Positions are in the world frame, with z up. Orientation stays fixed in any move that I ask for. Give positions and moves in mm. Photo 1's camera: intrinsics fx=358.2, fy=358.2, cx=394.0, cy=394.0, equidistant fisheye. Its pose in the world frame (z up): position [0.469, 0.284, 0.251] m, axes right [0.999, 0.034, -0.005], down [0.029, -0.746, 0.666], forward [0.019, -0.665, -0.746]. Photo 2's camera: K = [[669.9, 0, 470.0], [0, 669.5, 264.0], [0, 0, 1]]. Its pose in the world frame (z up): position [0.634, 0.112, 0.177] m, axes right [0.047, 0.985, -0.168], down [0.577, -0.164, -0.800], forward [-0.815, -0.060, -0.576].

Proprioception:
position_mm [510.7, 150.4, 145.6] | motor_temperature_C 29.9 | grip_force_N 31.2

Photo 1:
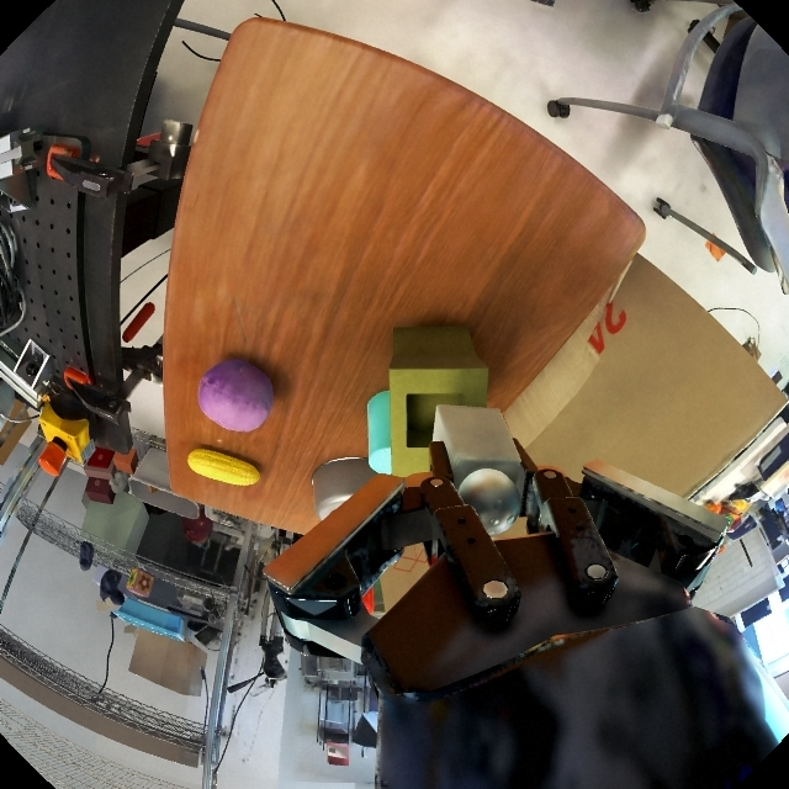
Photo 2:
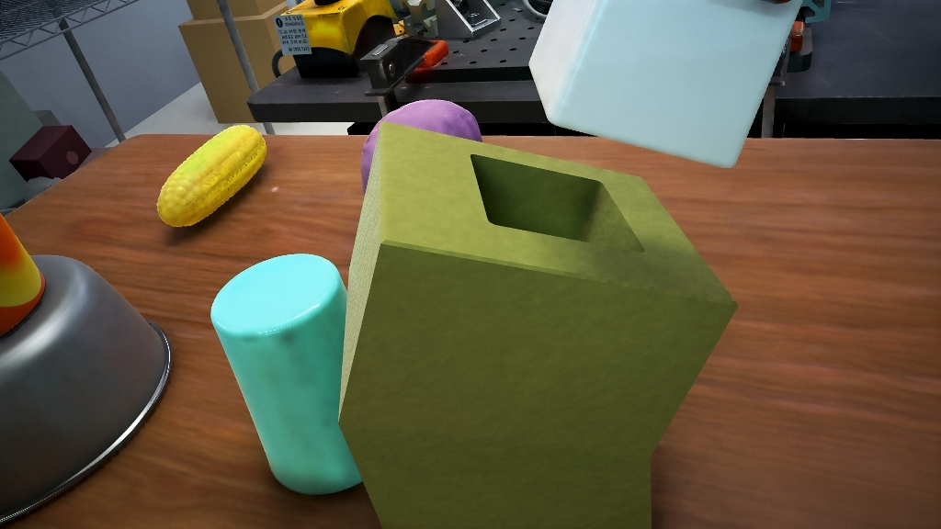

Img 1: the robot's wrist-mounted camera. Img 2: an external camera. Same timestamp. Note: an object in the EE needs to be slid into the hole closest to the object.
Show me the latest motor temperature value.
29.9 C

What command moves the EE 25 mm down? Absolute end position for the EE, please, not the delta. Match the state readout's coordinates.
[510.7, 150.4, 120.6]

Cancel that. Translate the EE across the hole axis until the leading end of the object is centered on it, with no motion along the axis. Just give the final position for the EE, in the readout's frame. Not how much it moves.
[496.0, 147.9, 145.8]
